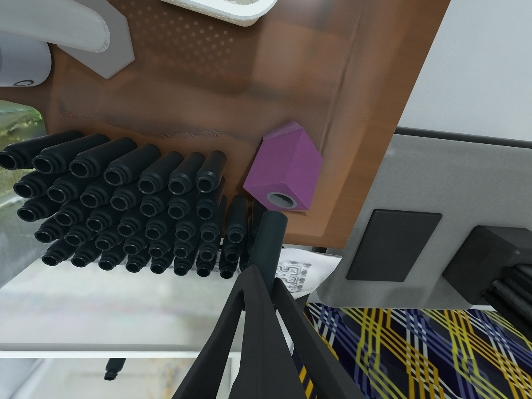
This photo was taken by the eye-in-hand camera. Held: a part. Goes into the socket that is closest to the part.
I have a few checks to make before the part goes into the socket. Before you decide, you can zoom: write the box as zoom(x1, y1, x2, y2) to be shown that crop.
zoom(220, 170, 350, 300)
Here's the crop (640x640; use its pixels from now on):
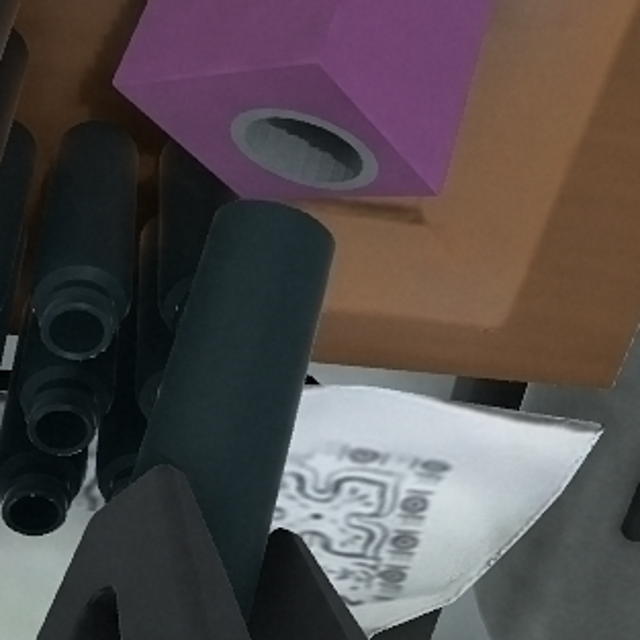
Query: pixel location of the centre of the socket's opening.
(303,151)
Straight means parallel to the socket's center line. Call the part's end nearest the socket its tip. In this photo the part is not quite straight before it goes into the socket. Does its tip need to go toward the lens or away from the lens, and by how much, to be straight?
Toward the lens, 8°
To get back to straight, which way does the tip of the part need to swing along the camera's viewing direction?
Toward the camera
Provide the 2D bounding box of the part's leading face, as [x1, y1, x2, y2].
[214, 194, 336, 263]
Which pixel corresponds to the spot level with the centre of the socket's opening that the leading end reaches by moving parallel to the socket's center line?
(304,143)
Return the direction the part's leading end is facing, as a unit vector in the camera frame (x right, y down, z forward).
[0.26, -0.80, 0.54]
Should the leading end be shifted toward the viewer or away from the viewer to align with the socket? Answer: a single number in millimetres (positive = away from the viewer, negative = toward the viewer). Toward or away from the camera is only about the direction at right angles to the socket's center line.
2.7
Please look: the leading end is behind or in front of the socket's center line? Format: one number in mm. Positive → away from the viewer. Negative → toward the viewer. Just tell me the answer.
-2.7
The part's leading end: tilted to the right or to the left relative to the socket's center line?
left
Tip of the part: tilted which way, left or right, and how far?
3° to the left
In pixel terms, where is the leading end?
(275,230)
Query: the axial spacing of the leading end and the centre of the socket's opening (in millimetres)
15.2
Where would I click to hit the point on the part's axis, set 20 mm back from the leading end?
(241,352)
